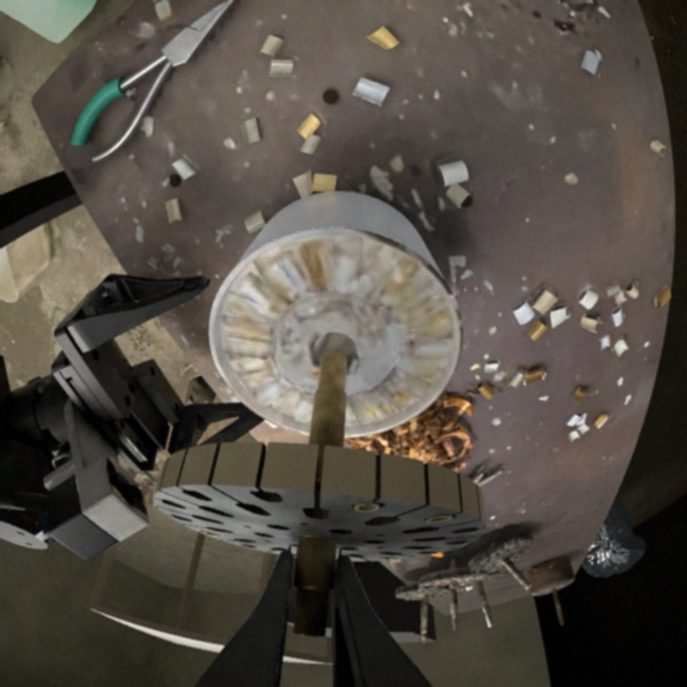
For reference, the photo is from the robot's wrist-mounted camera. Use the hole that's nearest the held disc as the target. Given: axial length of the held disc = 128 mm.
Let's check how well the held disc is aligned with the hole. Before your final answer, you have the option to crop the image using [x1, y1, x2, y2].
[270, 310, 420, 460]
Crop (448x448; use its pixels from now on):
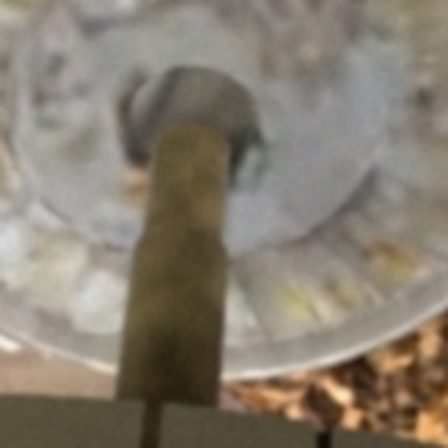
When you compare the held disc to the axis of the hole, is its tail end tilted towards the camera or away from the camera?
Away
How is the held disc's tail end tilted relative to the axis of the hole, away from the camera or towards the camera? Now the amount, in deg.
13° away
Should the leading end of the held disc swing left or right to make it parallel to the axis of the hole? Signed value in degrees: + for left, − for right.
2
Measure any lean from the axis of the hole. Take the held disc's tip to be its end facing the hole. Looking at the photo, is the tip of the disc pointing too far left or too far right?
It's pointing too far right.
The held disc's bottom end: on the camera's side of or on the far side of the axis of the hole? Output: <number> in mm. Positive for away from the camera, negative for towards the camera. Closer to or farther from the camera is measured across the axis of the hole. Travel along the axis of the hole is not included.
3
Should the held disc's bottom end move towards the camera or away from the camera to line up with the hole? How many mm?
3 mm towards
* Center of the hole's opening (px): (193, 128)
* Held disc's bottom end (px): (191, 148)
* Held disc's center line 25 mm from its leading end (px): (179, 270)
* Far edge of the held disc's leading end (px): (189, 172)
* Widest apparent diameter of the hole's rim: 147 px
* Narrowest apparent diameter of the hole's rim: 116 px
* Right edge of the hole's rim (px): (267, 133)
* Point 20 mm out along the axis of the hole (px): (188, 205)
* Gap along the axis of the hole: 2 mm
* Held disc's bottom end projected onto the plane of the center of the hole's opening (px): (191, 140)
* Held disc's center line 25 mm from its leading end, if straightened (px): (185, 248)
